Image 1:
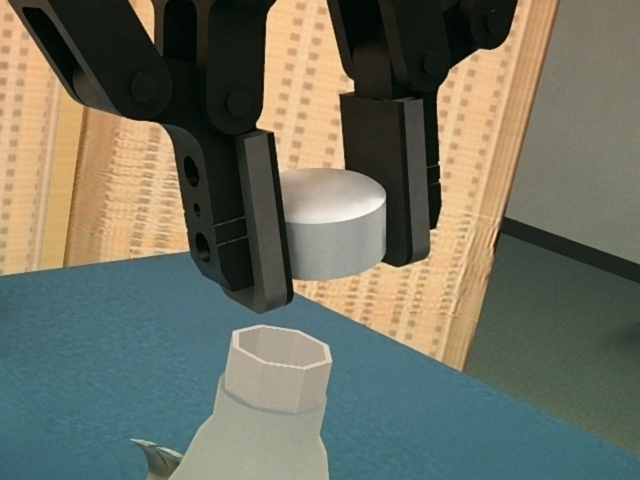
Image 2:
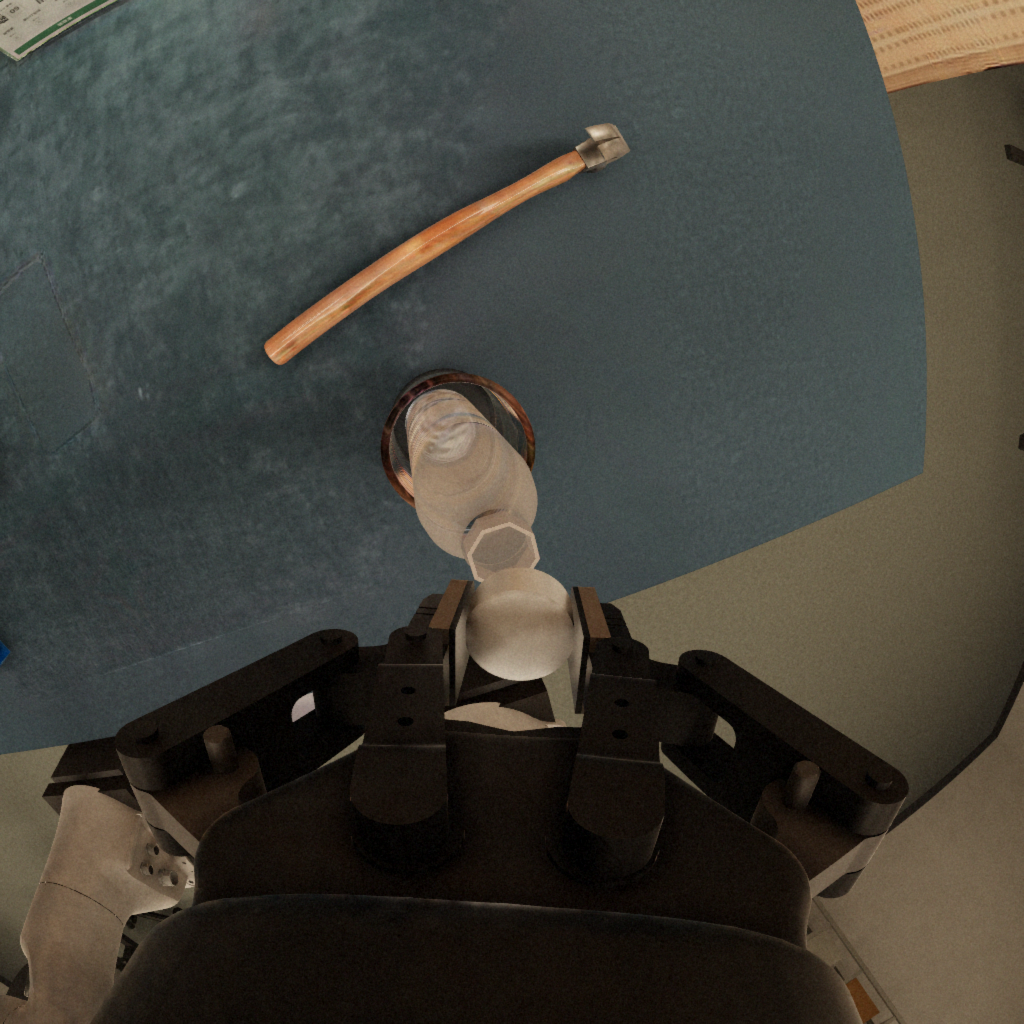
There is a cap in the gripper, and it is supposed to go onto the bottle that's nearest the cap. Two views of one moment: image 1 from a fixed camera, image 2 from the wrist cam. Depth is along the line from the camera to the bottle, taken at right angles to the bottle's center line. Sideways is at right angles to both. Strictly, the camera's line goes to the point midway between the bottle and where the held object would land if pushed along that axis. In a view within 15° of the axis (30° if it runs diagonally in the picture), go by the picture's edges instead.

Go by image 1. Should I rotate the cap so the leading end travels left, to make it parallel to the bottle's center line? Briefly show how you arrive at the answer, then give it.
Leading end at (317, 249)
10 mm back along its center line: (316, 207)
If it were straight, that would be at (326, 206)
The difference has a component of 9.5 px left
At about 4.57 px/mm, that's 9.5 / 4.57 = 2.1 mm
Its back end leans asin(2.1 / 10) = 12° that way, so its leading end points right
Answer: Yes

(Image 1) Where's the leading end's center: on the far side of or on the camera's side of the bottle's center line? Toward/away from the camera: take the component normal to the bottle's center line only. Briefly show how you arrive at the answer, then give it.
Image 1: leading end at (317, 249), bottle at (281, 346)
Image 2: leading end at (521, 613), bottle at (504, 557)
Let g be the gap along the axis, d the offset away from image 1's camera, and s the offset to the right in image 1
s ≈ 3.5 mm
In image 1 it looks 22.5 mm out along the axis: 0.93 g + 0.38 d = 22.5
In image 2 it looks -2.8 mm across the axis (right is positive): 0.88 d + 0.47 s = -2.8
Solving: g = 26.3 mm, d = -5.1 mm
Answer: Camera's side

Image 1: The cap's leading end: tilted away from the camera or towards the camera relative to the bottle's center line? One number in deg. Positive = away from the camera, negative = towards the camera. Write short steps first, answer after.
Leading end at (317, 249)
10 mm back along its center line: (316, 207)
If it were straight, that would be at (326, 206)
The difference has a component of 1.8 px towards the camera
At about 1.08 px/mm, that's 1.8 / 1.08 = 1.7 mm
Its back end leans asin(1.7 / 10) = 10° that way, so its leading end points away from the camera
Answer: +10
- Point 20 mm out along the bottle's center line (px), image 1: (297, 266)
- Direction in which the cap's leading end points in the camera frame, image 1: [0.02, 0.91, 0.42]
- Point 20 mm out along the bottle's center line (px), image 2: (517, 584)
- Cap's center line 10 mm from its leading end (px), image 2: (519, 631)
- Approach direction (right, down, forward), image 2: [-0.22, -0.34, 0.91]
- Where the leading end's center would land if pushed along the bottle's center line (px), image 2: (503, 573)
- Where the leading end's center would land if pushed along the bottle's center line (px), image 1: (295, 357)
